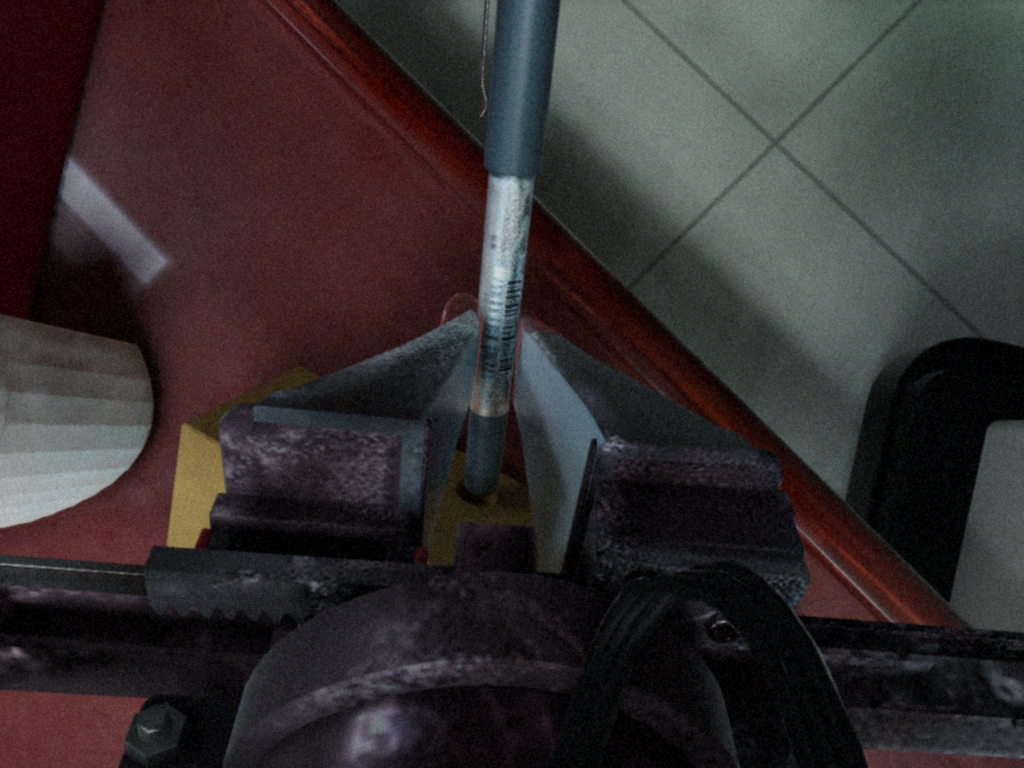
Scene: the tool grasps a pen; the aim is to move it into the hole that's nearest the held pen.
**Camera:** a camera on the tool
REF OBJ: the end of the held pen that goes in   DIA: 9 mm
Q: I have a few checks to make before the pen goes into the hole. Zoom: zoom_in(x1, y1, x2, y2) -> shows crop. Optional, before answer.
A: zoom_in(370, 350, 590, 570)
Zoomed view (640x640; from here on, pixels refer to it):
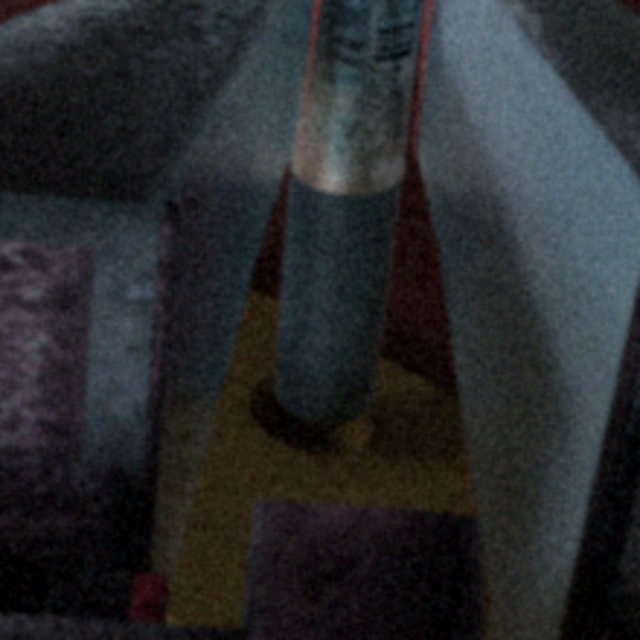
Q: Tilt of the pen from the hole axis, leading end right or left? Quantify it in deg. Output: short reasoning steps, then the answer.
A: Leading end at [324, 399]
30 mm back along its center line: [355, 81]
If it were straight, that would be at [423, 99]
The difference has a component of 70.8 px left
At about 12.72 px/mm, that's 70.8 / 12.72 = 5.6 mm
Its back end leans asin(5.6 / 30) = 11° that way, so its leading end points right
Answer: right, 11°
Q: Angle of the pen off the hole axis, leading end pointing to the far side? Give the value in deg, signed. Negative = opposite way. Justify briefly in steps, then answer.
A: If it were straight, the pen would be seen about 55° from end-on
It's seen about 56° from end-on
Its back end leans 56 - 55 = 1° to the far side, so its leading end points to the near side
Answer: -1
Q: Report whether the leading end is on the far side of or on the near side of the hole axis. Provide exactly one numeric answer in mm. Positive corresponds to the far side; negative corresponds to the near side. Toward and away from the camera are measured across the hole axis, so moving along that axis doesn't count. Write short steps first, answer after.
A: Leading end at [324, 399], hole at [309, 413]
Gap along the axis ≈ 4.5 mm
Pushed straight in, it lands at [310, 441]
Its miss has a component of 26.7 px to the near side
Scale that way ≈ 6.84 px/mm
Offset = 26.7 / 6.84 = 3.9 mm
Answer: -3.9
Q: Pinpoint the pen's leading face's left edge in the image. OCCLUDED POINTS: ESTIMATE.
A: [273, 391]
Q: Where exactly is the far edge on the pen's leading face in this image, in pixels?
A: [333, 372]
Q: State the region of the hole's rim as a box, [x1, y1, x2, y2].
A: [247, 373, 371, 454]
